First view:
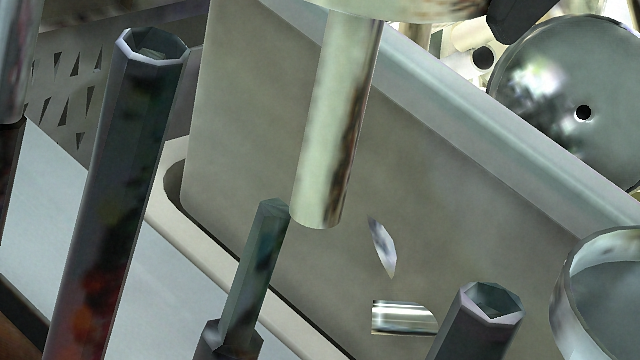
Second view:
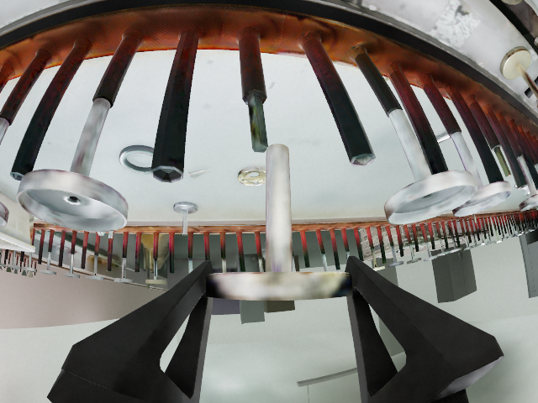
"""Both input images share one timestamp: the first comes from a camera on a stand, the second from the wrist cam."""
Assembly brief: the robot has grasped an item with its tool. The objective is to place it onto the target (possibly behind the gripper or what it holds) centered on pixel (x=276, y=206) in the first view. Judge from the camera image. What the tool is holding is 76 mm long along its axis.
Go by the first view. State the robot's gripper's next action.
Swing the item's tail end 5° to the right, pivoting on its leading end. Move the item 9.2 mm to the left and 2.2 mm away from the viewer. Then push it straight on.
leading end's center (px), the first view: x=314, y=214
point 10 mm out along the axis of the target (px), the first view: x=286, y=172
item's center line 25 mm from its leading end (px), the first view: x=334, y=122
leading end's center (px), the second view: x=277, y=150
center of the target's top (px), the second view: x=260, y=149
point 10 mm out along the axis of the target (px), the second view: x=261, y=164
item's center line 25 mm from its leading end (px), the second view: x=278, y=192
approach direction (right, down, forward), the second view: [-0.08, -0.93, 0.37]
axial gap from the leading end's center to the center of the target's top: 2.5 mm
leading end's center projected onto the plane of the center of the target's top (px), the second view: x=277, y=146
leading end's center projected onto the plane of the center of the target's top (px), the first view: x=312, y=222
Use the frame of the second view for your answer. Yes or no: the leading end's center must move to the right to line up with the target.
no
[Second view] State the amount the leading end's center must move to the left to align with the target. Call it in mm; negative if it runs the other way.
9.3
